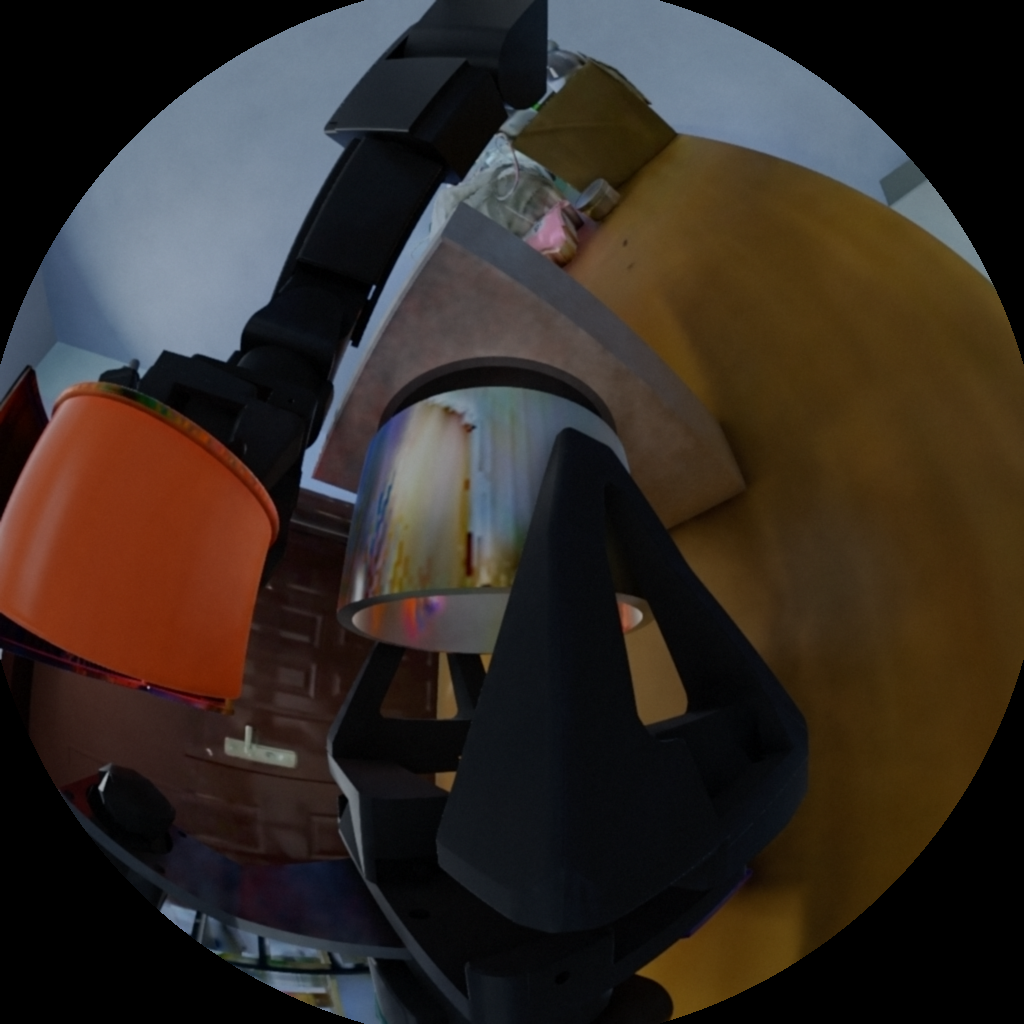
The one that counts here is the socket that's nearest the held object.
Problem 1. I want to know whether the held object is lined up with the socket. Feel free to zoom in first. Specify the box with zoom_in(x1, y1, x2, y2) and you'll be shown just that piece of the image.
zoom_in(180, 140, 740, 700)
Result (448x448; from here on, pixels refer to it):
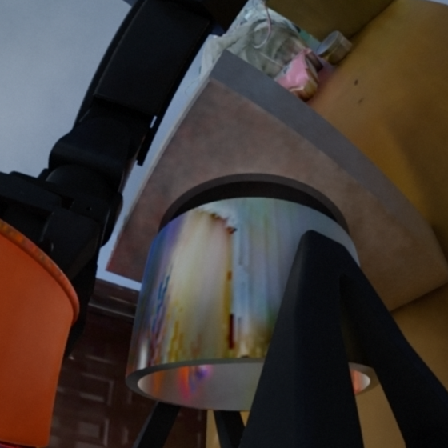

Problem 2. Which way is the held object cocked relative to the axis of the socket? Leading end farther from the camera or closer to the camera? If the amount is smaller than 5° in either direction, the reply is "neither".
neither

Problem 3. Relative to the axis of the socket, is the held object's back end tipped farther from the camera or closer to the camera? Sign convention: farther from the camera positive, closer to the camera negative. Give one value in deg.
1

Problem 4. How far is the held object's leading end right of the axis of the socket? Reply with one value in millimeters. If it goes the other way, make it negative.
-0.3

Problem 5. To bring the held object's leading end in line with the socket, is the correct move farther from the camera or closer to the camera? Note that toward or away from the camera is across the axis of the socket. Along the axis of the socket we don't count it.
farther

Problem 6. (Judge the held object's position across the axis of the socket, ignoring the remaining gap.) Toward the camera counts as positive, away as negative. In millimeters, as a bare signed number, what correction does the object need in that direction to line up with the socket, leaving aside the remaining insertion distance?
-11.1

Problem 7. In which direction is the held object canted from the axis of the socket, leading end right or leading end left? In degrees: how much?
left, 1°

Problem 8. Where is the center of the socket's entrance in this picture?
(253, 252)

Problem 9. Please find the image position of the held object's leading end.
(252, 277)

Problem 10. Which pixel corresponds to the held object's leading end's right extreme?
(352, 278)

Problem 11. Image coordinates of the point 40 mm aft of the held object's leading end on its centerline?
(253, 375)

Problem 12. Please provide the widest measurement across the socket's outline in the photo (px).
177 px

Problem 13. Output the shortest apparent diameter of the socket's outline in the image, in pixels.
117 px

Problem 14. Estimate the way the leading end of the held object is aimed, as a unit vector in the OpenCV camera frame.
[-0.03, -0.87, 0.50]

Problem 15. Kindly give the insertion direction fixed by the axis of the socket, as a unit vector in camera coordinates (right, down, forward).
[-0.01, -0.86, 0.52]

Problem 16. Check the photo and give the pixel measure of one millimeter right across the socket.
2.1

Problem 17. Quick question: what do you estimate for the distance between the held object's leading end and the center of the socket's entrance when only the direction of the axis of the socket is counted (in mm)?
22.2 mm

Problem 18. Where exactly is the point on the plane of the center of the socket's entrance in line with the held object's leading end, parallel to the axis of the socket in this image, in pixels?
(253, 237)

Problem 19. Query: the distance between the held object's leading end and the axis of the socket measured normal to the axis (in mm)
11.1 mm
